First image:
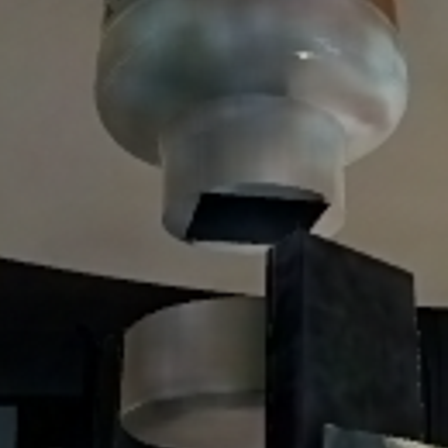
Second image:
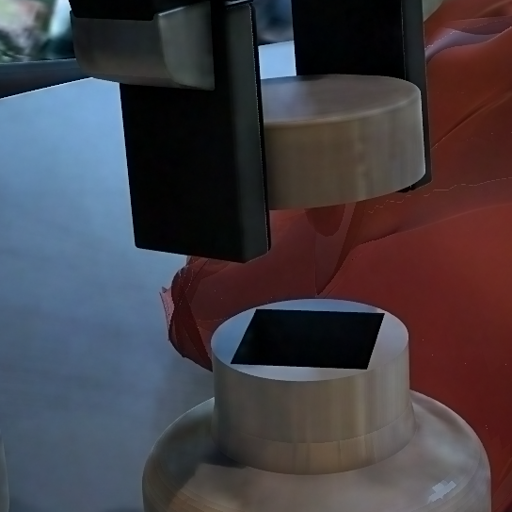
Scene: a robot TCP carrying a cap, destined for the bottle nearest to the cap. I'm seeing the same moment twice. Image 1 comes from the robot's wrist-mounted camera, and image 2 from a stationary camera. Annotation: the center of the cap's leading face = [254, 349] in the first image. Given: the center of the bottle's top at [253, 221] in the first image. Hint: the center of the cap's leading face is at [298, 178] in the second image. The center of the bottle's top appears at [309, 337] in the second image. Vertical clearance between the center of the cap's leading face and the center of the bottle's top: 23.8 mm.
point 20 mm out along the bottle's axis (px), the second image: [304, 218]
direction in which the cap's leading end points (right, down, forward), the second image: [0.09, 0.97, 0.24]
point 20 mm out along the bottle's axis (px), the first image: [255, 336]
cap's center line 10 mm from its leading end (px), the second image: [293, 115]

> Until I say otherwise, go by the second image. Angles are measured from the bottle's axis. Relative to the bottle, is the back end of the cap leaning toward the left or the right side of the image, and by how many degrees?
Toward the left side, 2 degrees

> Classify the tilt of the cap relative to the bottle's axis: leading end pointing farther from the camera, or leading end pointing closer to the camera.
closer
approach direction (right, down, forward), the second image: [0.06, 0.94, 0.35]
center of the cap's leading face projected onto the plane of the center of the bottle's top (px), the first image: [251, 204]

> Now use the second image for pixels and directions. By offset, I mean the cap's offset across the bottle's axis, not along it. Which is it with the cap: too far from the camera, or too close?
Too far from the camera, 7.3 mm.

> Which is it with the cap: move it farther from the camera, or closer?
Move it closer to the camera, 7.3 mm.
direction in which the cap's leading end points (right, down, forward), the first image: [0.02, -0.95, 0.31]
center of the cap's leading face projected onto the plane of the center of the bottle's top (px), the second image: [304, 319]
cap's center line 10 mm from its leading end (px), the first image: [253, 412]
